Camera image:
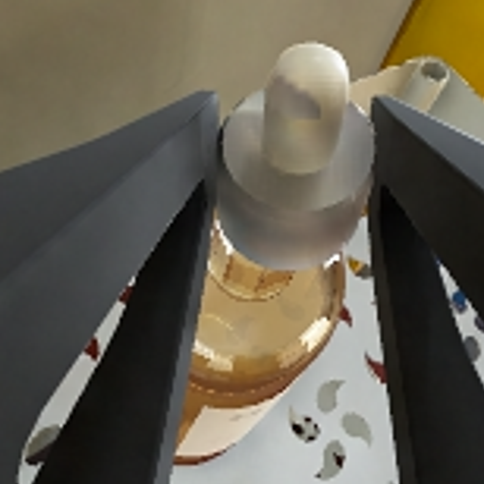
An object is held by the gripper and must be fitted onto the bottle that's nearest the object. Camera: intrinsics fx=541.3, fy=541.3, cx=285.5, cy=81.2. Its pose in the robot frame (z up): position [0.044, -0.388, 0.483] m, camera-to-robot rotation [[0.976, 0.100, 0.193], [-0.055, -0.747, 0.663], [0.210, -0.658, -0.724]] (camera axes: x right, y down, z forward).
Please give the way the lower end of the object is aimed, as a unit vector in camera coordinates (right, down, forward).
[-0.02, 0.64, 0.77]

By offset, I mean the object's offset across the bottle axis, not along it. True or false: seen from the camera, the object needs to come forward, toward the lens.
False

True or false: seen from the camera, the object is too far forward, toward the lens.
True

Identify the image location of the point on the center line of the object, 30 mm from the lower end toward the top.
[293, 85]

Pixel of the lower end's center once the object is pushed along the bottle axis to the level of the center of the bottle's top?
[264, 255]

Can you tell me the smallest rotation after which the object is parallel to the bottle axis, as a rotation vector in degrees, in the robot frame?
[-2, 11, 0]

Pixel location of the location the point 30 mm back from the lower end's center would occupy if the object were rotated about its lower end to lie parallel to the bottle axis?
[339, 80]

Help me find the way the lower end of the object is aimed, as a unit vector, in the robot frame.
[0.20, 0.04, -0.98]

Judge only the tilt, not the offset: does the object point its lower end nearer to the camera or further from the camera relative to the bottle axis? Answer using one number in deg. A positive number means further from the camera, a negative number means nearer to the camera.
6

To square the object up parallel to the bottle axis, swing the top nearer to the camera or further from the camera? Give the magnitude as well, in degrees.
Further, 6 degrees

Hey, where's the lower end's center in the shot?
[288, 198]

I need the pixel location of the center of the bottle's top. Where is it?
[265, 225]

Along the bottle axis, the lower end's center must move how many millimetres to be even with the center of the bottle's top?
22.4 mm

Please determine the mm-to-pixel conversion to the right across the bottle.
4.9

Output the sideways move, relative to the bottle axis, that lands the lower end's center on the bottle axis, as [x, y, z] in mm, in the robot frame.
[0.4, 6.5, 0.0]

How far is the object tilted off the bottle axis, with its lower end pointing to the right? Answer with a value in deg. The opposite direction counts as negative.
10
